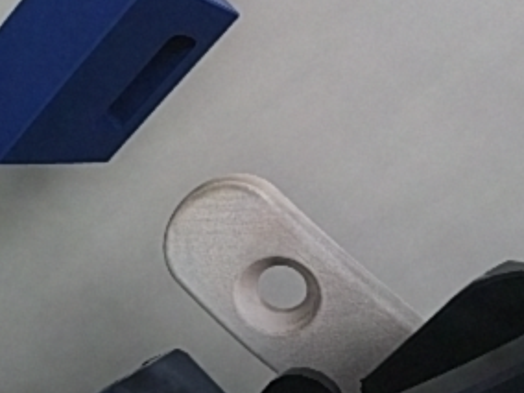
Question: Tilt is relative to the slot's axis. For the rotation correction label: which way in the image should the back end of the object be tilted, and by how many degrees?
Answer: Left, 3.4°

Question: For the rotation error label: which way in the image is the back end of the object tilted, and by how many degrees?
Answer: Right, 3.4°

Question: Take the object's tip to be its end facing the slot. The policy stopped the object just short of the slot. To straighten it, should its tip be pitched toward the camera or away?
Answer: Its tip should be pitched away from the camera.

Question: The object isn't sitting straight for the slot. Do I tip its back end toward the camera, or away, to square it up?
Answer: Toward

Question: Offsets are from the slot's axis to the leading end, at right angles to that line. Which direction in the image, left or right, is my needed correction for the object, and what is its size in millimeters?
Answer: Right, 7.5 mm

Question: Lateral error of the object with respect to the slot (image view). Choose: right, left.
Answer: Left
